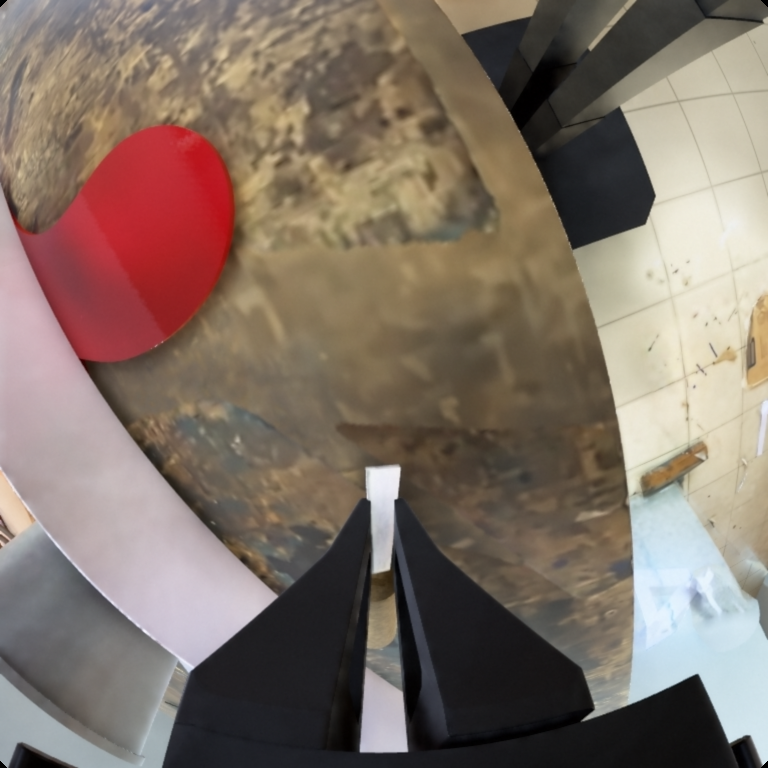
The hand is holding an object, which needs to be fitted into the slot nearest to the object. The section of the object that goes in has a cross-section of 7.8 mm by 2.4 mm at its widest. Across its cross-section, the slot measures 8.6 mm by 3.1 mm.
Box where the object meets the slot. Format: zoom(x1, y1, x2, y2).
zoom(340, 480, 470, 610)
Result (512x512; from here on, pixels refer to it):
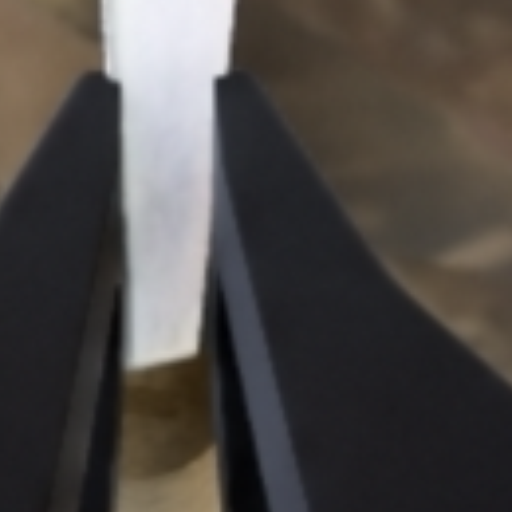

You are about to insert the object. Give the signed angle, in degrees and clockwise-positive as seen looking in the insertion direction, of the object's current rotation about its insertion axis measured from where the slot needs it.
-17°

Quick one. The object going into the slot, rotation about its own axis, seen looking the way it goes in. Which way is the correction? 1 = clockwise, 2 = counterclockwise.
1

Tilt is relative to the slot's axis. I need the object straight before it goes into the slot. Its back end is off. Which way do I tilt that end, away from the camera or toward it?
Toward the camera.

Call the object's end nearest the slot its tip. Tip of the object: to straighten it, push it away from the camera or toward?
Away

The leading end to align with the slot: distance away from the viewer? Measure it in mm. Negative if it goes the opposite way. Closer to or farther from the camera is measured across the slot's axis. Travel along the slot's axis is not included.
-0.2

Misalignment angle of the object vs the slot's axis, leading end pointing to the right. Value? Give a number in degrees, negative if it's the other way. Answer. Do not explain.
-1

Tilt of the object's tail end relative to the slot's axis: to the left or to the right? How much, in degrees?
right, 1 degree

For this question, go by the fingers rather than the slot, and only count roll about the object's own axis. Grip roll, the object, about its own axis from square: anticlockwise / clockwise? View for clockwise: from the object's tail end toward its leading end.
anticlockwise
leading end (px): (157, 359)
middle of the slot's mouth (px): (129, 399)
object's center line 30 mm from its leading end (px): (165, 44)
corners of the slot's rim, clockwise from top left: (82, 378), (183, 391), (177, 420), (75, 406)
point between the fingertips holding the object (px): (166, 129)
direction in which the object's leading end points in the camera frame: [-0.02, 0.98, 0.20]
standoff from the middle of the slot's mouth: 5.4 mm
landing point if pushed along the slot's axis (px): (157, 397)
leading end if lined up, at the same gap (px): (128, 361)
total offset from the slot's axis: 2.3 mm
